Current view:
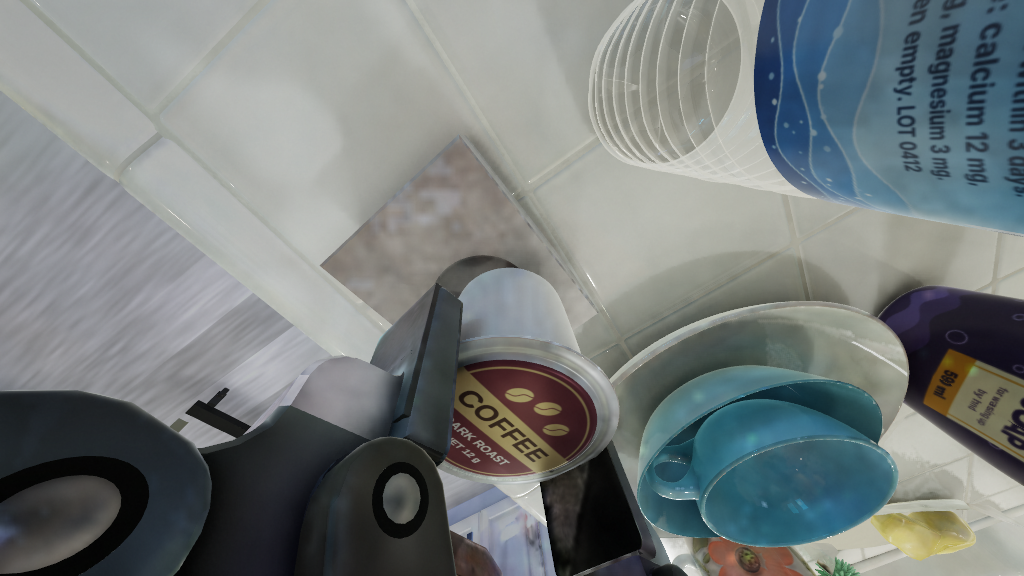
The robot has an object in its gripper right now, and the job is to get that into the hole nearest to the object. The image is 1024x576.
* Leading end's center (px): [509, 312]
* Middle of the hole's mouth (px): [483, 303]
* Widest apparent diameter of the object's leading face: 104 px
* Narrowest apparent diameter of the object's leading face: 86 px
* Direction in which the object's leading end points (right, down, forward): [0.00, -0.49, 0.87]
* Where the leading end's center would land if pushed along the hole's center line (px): [506, 294]
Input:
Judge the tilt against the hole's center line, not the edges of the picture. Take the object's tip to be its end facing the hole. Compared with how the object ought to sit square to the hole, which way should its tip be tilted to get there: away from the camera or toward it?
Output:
Away from the camera
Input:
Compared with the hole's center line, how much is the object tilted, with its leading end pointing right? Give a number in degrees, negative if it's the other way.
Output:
+5.1
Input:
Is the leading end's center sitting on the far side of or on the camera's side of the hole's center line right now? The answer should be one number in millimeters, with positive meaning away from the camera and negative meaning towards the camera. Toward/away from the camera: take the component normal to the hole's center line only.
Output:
-3.4
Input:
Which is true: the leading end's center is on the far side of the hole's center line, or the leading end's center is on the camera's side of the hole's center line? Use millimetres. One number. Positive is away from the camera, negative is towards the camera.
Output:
-3.4
